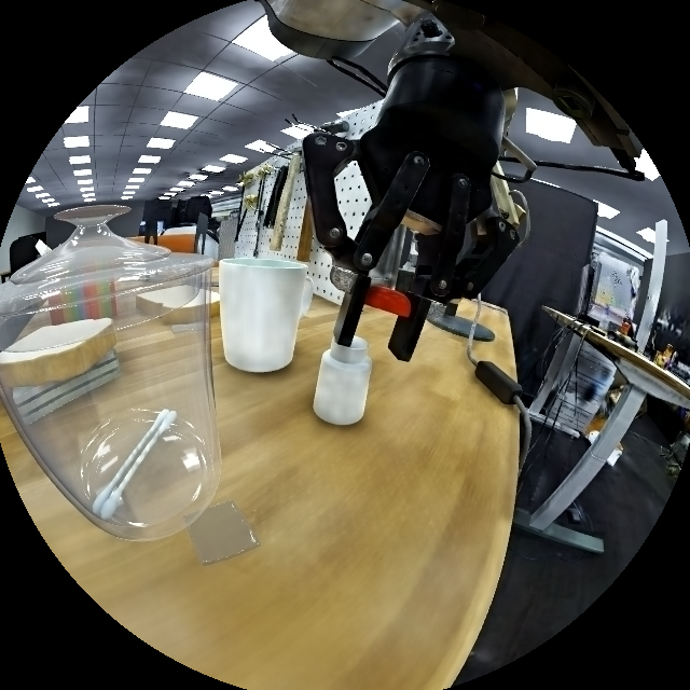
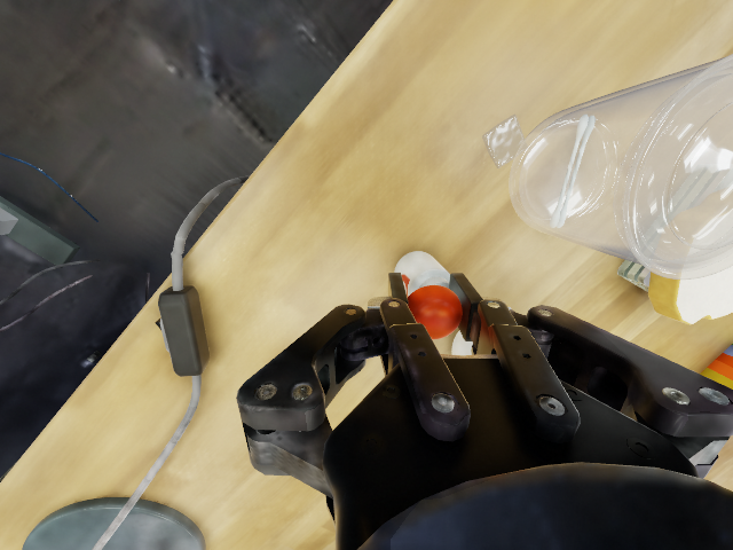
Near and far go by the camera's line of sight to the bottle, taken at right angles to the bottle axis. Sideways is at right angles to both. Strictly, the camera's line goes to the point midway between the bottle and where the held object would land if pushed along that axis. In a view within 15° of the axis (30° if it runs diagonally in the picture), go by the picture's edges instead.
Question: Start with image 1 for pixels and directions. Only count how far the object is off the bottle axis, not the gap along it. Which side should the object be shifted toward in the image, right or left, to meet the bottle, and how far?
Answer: Left, 14.7 mm
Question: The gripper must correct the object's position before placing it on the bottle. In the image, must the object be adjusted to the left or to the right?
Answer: To the left
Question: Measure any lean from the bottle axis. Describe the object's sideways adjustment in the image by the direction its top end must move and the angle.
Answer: Left, 6°
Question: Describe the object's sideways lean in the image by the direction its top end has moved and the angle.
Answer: Right, 6°
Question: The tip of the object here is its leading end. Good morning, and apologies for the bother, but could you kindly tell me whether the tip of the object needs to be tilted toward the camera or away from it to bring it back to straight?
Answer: Away
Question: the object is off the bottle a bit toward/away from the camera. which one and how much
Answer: toward, 1.2 mm
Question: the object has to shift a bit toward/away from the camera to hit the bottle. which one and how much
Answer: away, 1.2 mm
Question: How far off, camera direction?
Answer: 1.2 mm too close to the camera.
